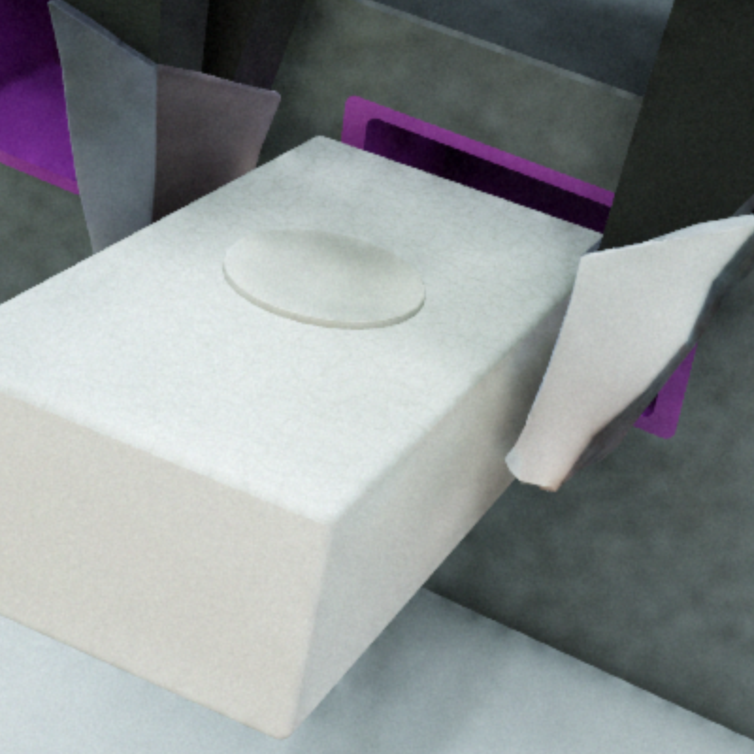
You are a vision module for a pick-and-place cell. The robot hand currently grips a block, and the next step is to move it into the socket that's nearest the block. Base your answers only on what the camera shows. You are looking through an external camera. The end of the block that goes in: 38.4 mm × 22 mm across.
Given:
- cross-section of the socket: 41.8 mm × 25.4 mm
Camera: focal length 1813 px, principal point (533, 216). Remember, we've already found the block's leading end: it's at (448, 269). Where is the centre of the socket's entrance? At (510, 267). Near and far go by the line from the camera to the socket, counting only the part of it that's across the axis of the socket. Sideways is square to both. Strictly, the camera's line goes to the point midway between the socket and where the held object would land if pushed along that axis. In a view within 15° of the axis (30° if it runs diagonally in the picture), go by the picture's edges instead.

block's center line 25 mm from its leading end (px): (353, 344)
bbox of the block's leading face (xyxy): [286, 130, 623, 409]
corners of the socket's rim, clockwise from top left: (367, 115), (695, 238), (651, 419), (345, 293)
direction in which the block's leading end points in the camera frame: [0.35, -0.28, 0.89]
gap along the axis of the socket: 5.8 mm
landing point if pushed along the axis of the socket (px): (470, 248)
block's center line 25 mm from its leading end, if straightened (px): (337, 374)
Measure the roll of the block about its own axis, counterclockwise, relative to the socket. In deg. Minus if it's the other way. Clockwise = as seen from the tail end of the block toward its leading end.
0
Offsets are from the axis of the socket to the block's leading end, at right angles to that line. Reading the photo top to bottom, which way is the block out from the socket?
Toward the top
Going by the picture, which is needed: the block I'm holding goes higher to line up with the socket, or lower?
lower
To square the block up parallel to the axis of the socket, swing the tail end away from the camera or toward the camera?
away
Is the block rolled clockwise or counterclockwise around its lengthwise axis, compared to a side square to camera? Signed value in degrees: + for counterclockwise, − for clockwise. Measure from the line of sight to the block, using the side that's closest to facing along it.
36
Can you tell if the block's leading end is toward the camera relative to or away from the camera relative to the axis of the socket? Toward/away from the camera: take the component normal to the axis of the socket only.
away
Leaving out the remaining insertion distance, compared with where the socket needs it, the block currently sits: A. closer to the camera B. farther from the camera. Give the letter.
B
